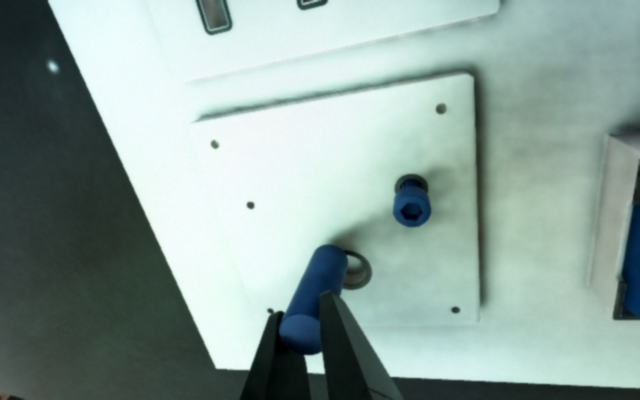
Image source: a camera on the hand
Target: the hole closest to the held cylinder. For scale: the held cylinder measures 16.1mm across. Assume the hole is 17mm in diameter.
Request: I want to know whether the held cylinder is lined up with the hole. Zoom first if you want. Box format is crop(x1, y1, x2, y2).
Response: crop(240, 150, 480, 390)
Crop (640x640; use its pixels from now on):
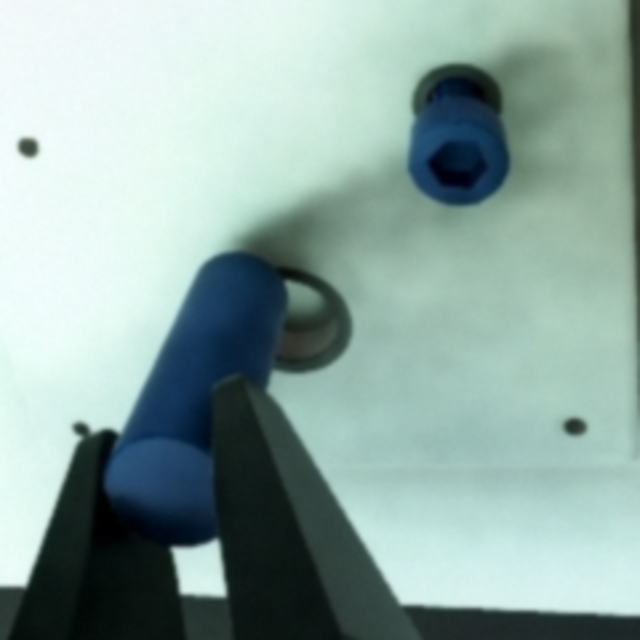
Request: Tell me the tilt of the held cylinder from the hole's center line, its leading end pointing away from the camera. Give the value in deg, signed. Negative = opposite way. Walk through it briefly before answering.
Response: Leading end at (240, 294)
30 mm back along its center line: (203, 399)
If it were straight, that would be at (199, 423)
The difference has a component of 23.1 px towards the camera
At about 5.44 px/mm, that's 23.1 / 5.44 = 4.2 mm
Its tail end leans asin(4.2 / 30) = 8° that way, so its leading end points away from the camera
Answer: 8
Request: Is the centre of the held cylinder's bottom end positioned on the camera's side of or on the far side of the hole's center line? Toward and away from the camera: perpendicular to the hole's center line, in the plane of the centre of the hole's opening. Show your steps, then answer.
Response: Leading end at (240, 294), hole at (287, 322)
Gap along the axis ≈ 4.7 mm
Pushed straight in, it lands at (245, 278)
Its miss has a component of 30.4 px towards the camera
Scale that way ≈ 4.71 px/mm
Offset = 30.4 / 4.71 = 6.5 mm
Answer: Camera's side
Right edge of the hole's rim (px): (336, 336)
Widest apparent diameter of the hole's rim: 101 px
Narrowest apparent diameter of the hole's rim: 79 px
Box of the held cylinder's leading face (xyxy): [192, 250, 288, 337]
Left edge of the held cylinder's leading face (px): (193, 280)
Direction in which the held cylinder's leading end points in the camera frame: [0.19, -0.31, 0.93]
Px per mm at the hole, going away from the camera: 4.6
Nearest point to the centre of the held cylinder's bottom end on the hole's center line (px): (283, 339)
